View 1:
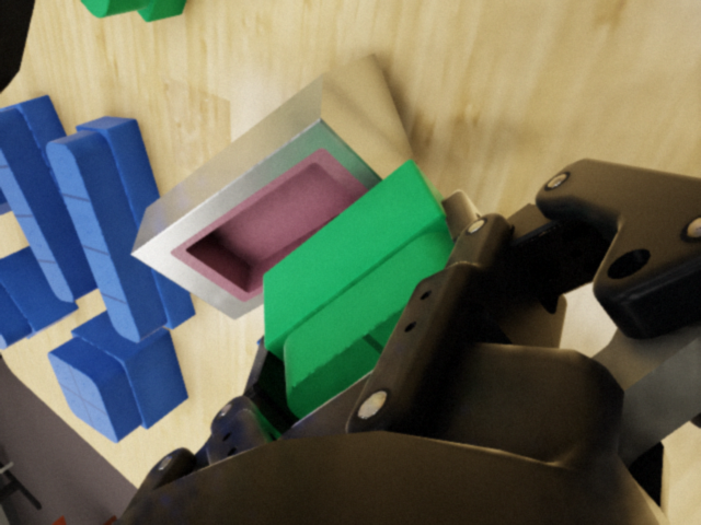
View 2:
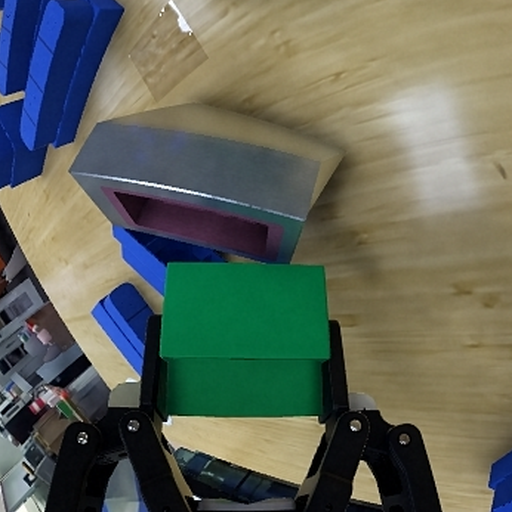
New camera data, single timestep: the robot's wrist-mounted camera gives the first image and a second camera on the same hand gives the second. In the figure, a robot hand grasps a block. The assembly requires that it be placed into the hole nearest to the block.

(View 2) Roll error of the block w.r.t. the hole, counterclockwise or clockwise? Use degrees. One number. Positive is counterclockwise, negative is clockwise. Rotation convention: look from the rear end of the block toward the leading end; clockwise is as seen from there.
-1

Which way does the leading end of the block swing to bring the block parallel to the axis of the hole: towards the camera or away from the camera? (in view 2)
towards

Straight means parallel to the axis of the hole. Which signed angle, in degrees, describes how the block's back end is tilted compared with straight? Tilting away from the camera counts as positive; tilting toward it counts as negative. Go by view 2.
-10°

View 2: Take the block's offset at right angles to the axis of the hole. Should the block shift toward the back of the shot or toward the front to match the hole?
Toward the front

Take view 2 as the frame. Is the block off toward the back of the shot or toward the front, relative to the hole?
Toward the back

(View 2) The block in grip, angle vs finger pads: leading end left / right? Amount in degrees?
0°

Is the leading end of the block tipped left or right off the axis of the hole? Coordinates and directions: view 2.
left
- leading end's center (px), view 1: x=363, y=249
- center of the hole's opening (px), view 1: x=278, y=234
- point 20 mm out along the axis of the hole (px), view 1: x=273, y=277
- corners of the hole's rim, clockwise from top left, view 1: x=184, y=250, x=315, y=161, x=376, y=218, x=248, y=293
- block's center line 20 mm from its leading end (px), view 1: x=372, y=282
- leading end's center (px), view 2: x=245, y=278
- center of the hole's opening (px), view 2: x=191, y=223
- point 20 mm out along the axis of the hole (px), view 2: x=175, y=267
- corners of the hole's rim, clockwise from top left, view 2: x=112, y=191, x=268, y=225, x=264, y=256, x=136, y=224
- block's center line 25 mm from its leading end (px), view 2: x=244, y=334
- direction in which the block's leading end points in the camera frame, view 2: [-0.01, -0.96, 0.27]
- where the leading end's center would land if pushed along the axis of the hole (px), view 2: x=253, y=252
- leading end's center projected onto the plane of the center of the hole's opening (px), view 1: x=362, y=223

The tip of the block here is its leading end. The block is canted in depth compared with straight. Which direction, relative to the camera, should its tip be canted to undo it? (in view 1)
Toward the camera

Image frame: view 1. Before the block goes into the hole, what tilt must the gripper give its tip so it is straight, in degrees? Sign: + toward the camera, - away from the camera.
+16°
